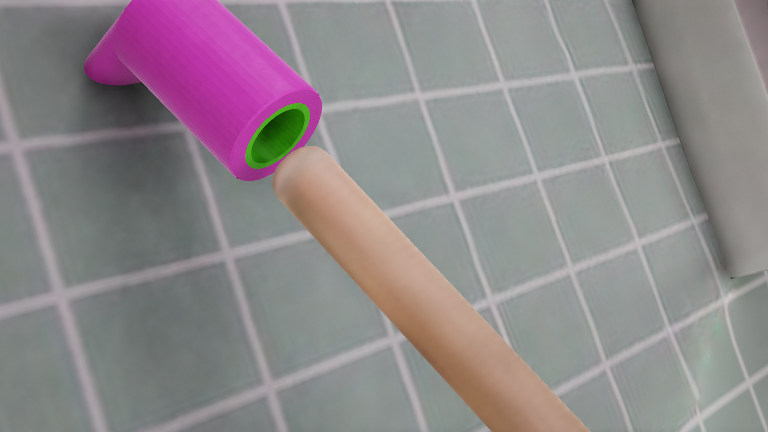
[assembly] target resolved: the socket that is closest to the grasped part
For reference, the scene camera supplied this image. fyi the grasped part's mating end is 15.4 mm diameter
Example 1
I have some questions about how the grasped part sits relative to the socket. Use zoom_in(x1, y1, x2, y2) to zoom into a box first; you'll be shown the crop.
zoom_in(130, 80, 420, 370)
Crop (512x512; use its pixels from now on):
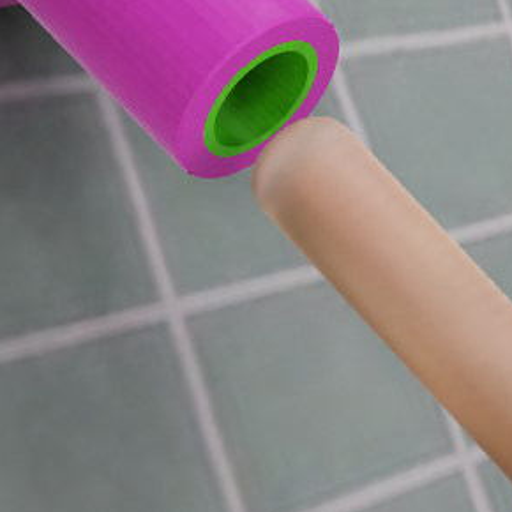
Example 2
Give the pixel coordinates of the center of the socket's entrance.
[262, 99]
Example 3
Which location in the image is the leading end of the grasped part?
[283, 145]
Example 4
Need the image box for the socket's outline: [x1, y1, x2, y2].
[214, 51, 308, 146]
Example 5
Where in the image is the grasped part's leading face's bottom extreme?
[246, 180]
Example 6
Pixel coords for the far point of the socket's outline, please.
[281, 119]
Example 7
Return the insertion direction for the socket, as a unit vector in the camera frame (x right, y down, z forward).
[-0.69, -0.65, 0.32]
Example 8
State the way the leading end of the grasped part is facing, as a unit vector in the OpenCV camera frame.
[-0.67, -0.71, 0.23]
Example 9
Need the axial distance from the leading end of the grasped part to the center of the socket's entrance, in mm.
7.1 mm
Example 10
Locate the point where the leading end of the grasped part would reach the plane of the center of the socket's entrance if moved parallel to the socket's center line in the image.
[248, 111]
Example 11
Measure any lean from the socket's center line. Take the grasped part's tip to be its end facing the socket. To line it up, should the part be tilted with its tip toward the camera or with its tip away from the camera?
Tilt it 5.8° with its tip away from the camera.
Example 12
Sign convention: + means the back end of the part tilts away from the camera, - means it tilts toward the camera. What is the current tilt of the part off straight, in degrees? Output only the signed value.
+5.8
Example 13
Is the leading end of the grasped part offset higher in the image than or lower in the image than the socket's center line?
Lower
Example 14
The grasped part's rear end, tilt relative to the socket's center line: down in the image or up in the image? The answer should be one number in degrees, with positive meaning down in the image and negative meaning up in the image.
2.6
